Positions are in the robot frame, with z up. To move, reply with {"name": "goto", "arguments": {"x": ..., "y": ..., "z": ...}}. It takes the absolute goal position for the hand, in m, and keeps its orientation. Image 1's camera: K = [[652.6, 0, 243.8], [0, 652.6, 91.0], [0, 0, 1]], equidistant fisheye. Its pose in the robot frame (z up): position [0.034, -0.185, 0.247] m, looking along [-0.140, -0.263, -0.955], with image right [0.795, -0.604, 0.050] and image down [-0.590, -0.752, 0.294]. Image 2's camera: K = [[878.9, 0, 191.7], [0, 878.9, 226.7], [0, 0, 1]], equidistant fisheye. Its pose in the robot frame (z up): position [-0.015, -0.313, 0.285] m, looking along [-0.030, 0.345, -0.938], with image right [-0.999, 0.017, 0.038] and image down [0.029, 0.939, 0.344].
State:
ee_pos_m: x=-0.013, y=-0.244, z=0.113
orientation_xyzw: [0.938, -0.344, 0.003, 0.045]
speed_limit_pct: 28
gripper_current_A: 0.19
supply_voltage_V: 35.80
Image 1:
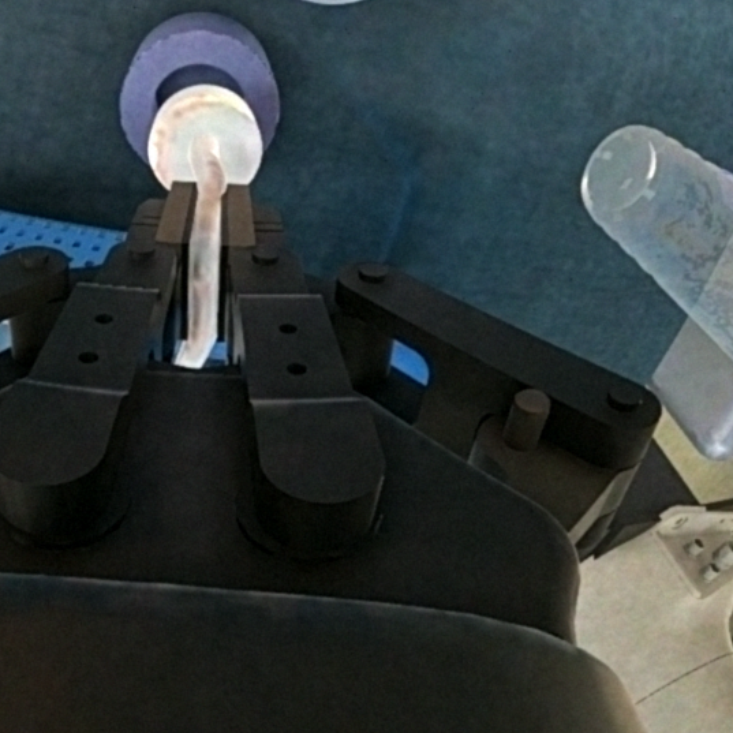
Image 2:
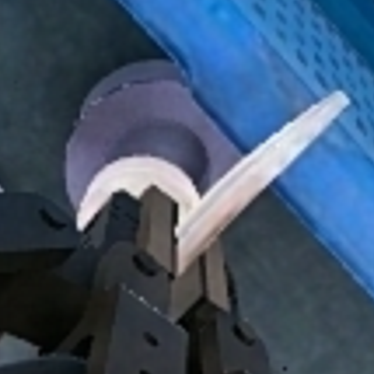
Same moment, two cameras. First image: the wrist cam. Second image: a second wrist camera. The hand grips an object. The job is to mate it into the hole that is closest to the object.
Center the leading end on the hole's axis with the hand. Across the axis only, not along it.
{"name": "goto", "arguments": {"x": -0.017, "y": -0.245, "z": 0.113}}
